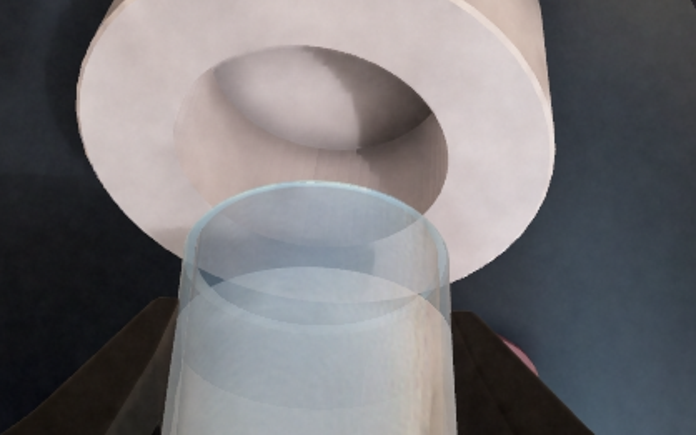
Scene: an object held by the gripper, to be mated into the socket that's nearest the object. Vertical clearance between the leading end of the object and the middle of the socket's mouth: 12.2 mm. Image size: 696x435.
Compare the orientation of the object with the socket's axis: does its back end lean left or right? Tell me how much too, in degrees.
6° right
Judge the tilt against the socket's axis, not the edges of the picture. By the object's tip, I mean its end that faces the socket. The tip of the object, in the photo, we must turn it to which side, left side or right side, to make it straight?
right
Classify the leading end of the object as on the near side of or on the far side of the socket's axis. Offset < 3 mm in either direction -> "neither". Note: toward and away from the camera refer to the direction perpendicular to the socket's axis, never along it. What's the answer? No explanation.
Far side
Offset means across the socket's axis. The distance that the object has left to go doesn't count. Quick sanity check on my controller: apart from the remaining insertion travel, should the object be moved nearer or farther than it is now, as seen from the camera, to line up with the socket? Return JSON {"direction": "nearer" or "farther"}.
{"direction": "nearer"}
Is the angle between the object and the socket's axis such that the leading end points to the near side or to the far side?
Near side
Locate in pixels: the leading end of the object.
[316, 262]
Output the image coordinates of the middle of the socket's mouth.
[308, 155]
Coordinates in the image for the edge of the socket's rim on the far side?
[293, 244]
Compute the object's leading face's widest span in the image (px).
266
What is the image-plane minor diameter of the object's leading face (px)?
151
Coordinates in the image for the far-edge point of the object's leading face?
[301, 329]
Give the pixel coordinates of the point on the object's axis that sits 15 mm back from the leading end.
[312, 368]
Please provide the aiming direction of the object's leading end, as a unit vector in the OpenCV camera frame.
[0.02, -0.67, 0.74]
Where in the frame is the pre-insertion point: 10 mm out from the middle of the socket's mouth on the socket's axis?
[298, 209]
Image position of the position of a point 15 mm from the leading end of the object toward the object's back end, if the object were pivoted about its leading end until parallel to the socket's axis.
[299, 361]
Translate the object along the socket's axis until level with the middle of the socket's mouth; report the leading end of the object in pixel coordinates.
[327, 194]
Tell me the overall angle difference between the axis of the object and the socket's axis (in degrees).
8
